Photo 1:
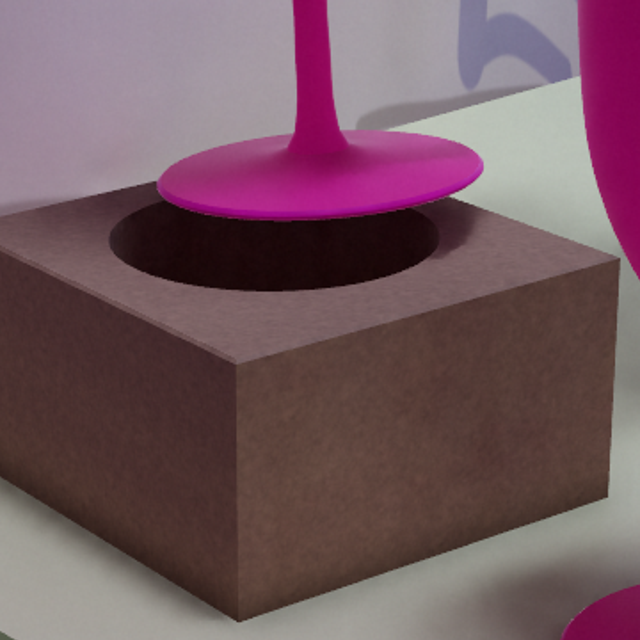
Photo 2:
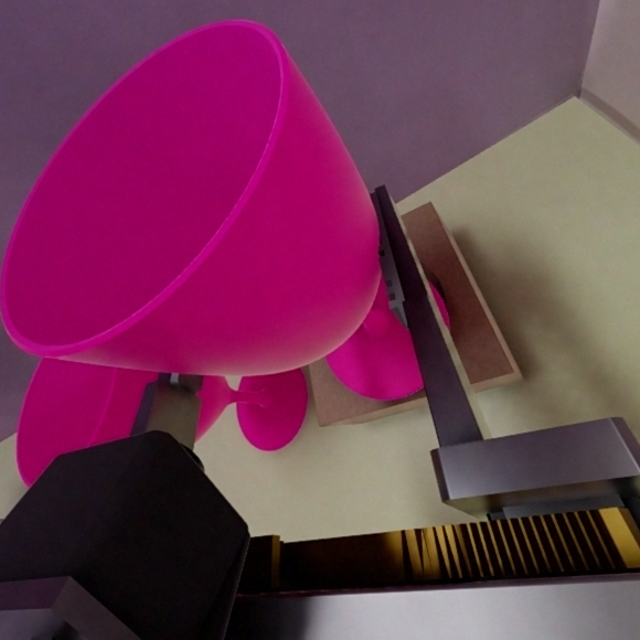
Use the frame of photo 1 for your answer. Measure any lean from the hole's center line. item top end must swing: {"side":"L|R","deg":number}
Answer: {"side":"R","deg":3}
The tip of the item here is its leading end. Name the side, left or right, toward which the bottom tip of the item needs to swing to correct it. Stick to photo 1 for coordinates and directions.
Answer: left
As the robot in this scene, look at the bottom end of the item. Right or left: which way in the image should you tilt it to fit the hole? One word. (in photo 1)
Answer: left
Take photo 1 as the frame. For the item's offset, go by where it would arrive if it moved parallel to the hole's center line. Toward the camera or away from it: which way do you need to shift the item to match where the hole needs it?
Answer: Toward
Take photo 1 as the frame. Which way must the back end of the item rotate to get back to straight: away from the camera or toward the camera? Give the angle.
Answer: Toward the camera, 3°
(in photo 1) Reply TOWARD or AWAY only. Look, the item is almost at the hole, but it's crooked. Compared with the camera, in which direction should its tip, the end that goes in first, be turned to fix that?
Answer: AWAY
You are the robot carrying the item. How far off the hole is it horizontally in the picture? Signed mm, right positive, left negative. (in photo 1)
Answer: +11 mm
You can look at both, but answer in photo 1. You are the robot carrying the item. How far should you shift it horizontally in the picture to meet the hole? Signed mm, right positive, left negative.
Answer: -11 mm
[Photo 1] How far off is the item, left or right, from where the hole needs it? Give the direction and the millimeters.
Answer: 11 mm right
